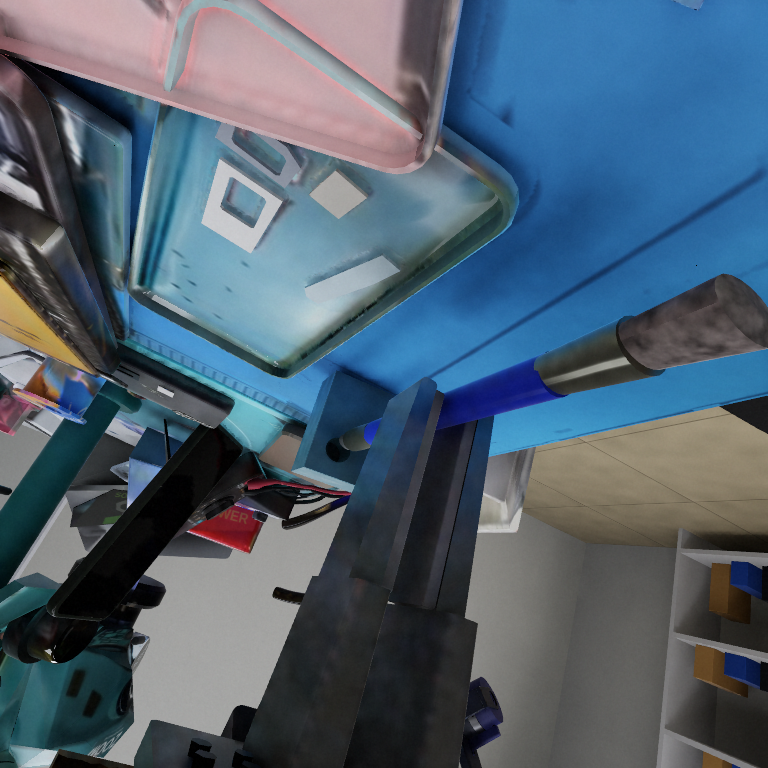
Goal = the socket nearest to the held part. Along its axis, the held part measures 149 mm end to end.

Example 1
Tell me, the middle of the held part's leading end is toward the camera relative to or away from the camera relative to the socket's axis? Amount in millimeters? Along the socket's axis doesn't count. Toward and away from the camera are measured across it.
Away, 4.0 mm
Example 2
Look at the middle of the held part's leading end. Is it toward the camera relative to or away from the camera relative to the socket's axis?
Away
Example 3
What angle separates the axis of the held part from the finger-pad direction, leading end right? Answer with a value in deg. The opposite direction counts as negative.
-1
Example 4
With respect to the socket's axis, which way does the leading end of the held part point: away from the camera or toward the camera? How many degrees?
Away, 1°
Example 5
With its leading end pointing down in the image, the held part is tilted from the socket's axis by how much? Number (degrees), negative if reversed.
-1
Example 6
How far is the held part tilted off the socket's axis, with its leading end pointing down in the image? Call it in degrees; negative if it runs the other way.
-1
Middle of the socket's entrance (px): (338, 449)
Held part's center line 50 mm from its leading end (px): (403, 424)
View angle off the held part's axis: 21°
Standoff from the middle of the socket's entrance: 3.2 mm
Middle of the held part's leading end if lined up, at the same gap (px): (340, 449)
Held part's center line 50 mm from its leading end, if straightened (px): (404, 421)
